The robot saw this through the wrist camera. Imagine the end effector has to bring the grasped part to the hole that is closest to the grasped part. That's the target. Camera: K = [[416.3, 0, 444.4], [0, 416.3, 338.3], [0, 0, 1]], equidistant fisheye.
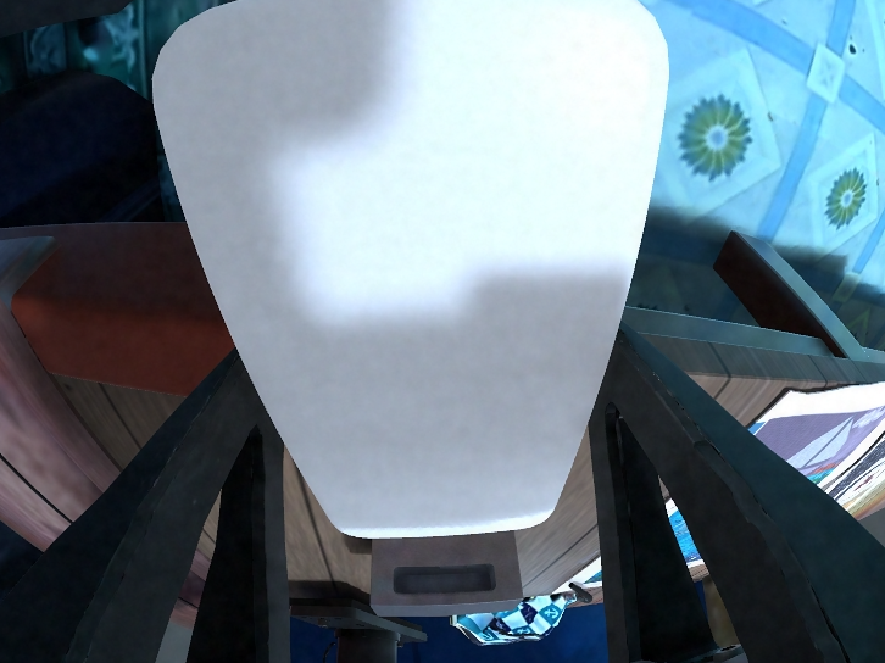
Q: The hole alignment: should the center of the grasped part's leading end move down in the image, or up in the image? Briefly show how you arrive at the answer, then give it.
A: Leading end at (443, 512), hole at (444, 579)
Gap along the axis ≈ 137.3 mm
Pushed straight in, it lands at (437, 605)
Its miss has a component of 25.6 px down in the image
Scale that way ≈ 1.6 px/mm
Offset = 25.6 / 1.6 = 16.0 mm
So: Up
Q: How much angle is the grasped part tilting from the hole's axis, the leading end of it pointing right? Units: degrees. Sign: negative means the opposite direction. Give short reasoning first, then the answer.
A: Leading end at (443, 512)
50 mm back along its center line: (434, 402)
If it were straight, that would be at (449, 402)
The difference has a component of 14.8 px left
At about 5.41 px/mm, that's 14.8 / 5.41 = 2.7 mm
Its rear end leans asin(2.7 / 50) = 3° that way, so its leading end points right
So: 3
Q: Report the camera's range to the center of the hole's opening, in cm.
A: 25.6 cm
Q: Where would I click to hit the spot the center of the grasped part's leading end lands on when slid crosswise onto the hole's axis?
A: (455, 464)
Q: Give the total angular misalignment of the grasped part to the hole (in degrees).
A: 3
